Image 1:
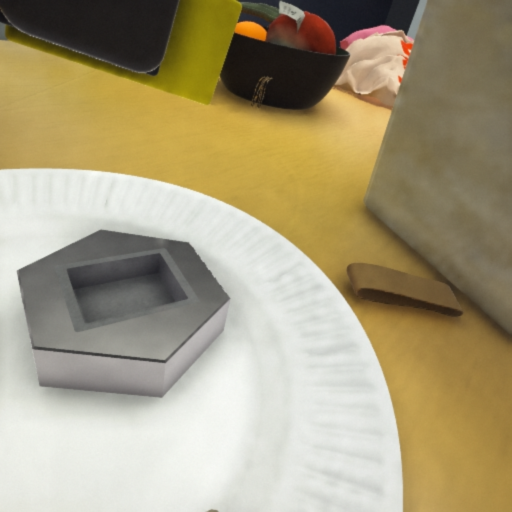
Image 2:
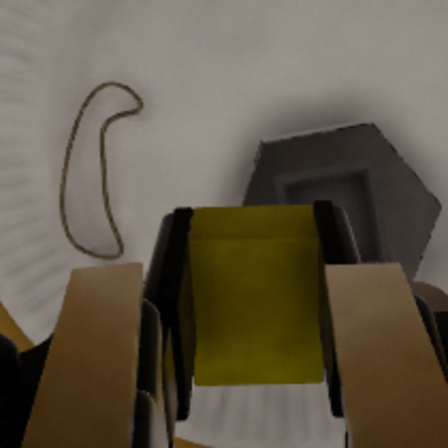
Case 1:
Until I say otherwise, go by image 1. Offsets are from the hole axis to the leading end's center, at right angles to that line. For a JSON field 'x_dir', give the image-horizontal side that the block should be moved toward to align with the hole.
right

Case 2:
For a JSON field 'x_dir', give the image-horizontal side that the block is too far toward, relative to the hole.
left

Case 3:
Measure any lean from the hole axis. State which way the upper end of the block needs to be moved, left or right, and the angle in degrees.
Left, 12 degrees

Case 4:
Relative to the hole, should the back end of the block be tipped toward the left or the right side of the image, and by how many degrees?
Toward the left side, 12 degrees

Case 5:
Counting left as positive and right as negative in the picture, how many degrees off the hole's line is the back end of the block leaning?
-12°

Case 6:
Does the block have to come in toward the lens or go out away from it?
out

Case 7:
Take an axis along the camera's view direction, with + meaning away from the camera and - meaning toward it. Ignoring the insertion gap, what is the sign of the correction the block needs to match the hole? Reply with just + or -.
+

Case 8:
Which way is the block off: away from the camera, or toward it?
toward
